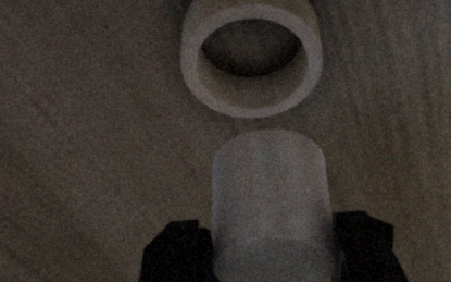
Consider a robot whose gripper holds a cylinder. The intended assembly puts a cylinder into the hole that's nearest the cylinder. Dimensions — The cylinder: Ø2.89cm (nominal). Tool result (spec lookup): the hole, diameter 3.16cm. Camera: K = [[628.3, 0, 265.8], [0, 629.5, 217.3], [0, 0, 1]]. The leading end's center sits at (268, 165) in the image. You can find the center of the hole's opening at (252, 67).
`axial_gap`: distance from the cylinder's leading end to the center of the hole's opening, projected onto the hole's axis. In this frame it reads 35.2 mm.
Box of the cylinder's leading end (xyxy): [212, 128, 324, 197]
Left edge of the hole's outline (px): (196, 70)
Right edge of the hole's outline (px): (307, 63)
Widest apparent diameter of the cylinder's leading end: 112 px
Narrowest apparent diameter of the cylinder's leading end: 68 px
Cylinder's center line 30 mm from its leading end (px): (274, 268)
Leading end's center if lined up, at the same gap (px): (256, 157)
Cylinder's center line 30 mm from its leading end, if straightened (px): (275, 263)
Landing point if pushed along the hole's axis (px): (262, 75)
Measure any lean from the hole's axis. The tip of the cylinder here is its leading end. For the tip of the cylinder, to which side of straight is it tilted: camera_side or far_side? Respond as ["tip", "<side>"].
["tip", "camera_side"]
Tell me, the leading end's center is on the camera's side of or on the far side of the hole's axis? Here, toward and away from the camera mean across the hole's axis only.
Far side
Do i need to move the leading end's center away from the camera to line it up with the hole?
No
